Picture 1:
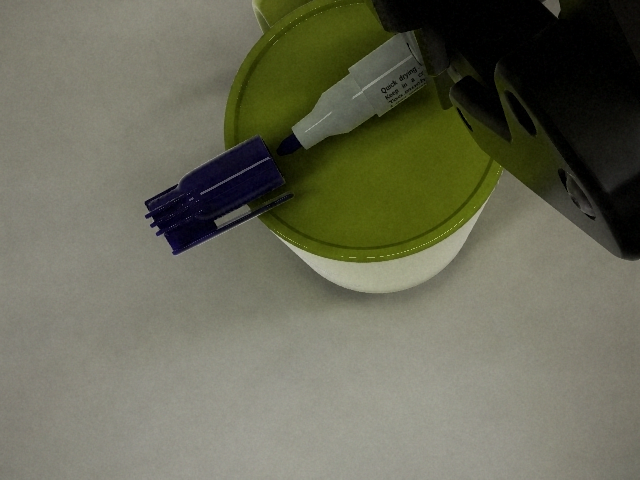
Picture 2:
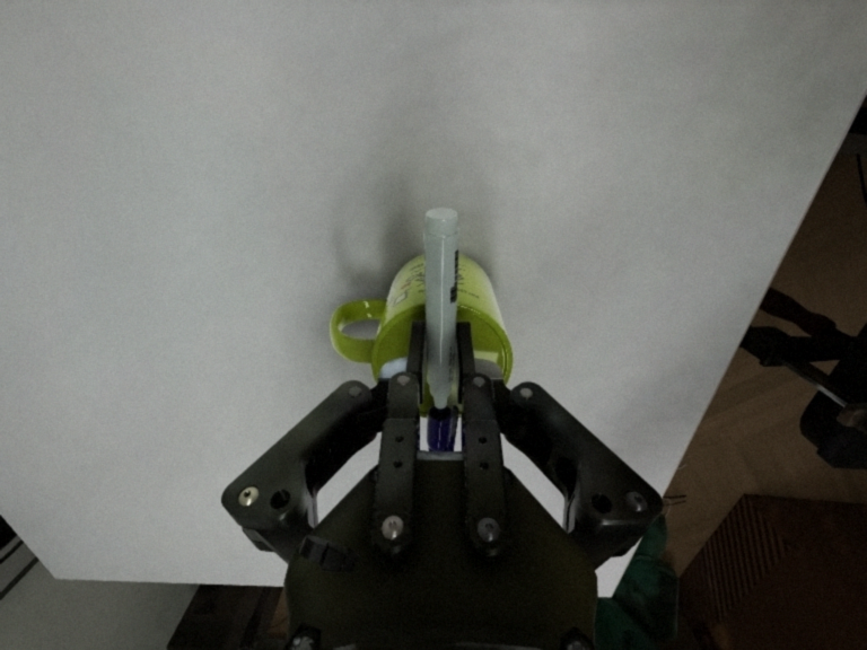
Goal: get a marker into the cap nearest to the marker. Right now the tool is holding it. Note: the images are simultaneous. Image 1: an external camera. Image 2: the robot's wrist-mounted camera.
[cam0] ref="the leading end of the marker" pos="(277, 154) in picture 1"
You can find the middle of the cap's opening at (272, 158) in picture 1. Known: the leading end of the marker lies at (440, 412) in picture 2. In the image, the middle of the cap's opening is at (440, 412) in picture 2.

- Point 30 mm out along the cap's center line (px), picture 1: (368, 106)
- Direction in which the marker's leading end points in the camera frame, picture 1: [-0.82, 0.54, 0.19]
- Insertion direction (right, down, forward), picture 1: [-0.88, 0.47, 0.03]
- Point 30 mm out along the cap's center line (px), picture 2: (443, 372)
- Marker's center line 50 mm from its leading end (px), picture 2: (440, 350)
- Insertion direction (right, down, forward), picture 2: [-0.05, 0.89, 0.46]
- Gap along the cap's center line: 1.7 mm
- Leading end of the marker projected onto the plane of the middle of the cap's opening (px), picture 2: (440, 414)
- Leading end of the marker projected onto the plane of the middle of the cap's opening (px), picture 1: (271, 157)
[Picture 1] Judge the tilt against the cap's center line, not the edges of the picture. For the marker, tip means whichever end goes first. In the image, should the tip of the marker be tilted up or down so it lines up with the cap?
up
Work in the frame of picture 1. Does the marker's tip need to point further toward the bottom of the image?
No
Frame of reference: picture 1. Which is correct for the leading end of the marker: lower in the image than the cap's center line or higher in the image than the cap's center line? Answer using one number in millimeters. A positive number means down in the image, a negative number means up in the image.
-0.4
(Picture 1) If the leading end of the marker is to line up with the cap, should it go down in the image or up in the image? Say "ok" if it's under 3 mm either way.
ok
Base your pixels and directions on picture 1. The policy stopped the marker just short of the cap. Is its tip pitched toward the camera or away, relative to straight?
Its tip is pitched away from the camera.
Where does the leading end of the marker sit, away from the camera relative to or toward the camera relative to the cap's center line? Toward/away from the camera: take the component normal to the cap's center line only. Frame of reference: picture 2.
Toward
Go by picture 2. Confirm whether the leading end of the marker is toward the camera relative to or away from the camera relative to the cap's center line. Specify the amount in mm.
Toward, 1.5 mm
